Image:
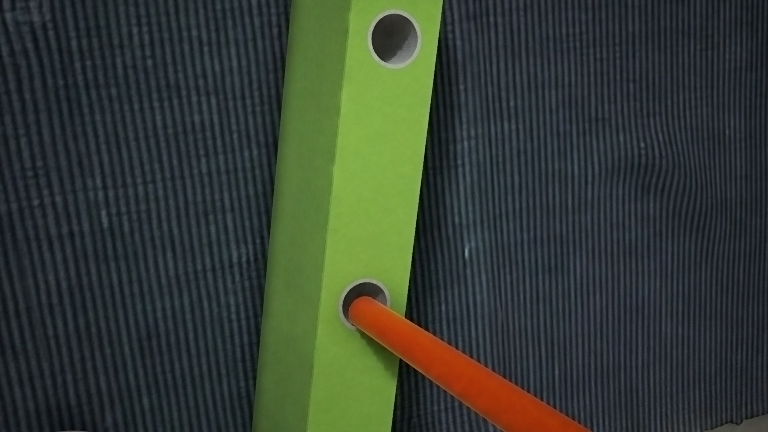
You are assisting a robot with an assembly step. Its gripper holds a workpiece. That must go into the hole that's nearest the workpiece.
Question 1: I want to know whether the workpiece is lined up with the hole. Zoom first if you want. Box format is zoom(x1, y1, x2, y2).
zoom(310, 230, 430, 350)
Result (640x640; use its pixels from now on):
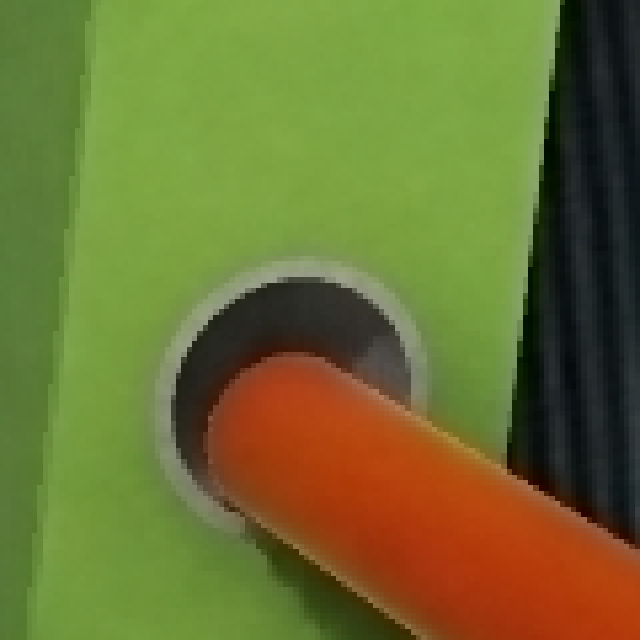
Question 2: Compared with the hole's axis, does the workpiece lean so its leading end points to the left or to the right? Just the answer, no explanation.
left
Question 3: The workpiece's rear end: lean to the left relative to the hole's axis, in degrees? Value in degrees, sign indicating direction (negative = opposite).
-4
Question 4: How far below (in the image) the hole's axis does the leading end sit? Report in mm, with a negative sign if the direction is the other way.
1
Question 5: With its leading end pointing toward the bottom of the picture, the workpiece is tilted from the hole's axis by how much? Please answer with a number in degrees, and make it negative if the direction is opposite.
1
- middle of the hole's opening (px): x=292, y=400
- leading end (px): x=282, y=434
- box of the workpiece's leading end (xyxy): [203, 351, 359, 516]
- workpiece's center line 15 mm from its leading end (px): x=413, y=520
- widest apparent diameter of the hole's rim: 254 px
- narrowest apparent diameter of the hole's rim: 227 px
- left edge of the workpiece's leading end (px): x=203, y=445
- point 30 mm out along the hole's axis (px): x=525, y=596
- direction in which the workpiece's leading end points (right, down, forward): [-0.43, -0.16, 0.89]
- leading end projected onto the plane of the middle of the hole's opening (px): x=274, y=427
